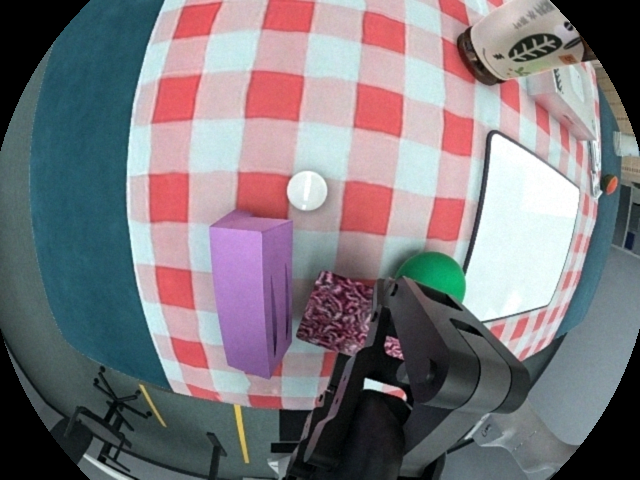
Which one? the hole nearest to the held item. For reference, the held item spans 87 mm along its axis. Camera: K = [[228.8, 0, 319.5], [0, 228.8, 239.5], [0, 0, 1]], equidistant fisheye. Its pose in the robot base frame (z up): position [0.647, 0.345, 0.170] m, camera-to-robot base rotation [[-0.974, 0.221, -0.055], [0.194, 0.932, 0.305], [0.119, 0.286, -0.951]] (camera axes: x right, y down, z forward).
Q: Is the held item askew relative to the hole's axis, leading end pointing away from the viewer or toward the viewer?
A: Toward
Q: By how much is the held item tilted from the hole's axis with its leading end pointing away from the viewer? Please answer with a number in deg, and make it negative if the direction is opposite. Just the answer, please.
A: -14
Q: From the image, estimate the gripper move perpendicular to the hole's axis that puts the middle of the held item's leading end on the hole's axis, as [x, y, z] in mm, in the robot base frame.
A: [0.2, 0.2, 0.5]
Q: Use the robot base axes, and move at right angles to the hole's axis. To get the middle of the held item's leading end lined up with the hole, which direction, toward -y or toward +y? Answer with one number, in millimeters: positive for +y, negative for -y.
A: 0
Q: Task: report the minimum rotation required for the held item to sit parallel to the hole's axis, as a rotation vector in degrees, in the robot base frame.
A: [7, 4, 16]
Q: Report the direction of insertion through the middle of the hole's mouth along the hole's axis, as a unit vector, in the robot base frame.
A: [0.91, -0.22, -0.35]
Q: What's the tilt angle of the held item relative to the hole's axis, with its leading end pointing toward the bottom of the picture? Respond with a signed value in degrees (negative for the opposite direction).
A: -11
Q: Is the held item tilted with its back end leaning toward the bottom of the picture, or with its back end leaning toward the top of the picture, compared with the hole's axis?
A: Down
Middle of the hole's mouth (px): [287, 302]
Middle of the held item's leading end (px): [307, 305]
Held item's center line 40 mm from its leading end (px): [364, 325]
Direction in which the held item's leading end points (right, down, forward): [-0.94, -0.35, 0.04]
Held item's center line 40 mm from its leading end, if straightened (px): [369, 314]
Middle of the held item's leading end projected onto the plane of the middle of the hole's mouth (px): [287, 301]
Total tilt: 18°
